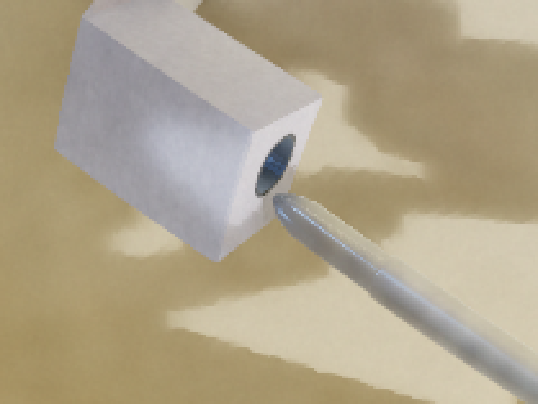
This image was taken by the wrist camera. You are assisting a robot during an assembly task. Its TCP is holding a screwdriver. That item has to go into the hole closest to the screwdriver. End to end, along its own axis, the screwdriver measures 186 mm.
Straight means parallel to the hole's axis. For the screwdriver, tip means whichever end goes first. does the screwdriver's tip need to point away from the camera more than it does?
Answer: no
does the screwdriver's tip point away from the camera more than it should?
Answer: yes
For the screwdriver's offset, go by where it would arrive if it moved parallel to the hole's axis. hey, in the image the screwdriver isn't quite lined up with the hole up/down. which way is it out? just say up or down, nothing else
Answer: down
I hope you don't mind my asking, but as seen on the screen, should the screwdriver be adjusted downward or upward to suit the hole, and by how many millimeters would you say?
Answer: Upward, 3.8 mm
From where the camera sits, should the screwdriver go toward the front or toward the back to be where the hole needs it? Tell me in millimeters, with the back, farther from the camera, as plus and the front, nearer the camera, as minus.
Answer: -1.8 mm
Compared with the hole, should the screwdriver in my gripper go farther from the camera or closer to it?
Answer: It should go closer to the camera.
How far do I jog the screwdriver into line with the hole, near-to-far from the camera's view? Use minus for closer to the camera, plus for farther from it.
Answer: -1.8 mm
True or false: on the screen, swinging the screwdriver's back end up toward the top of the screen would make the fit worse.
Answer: False
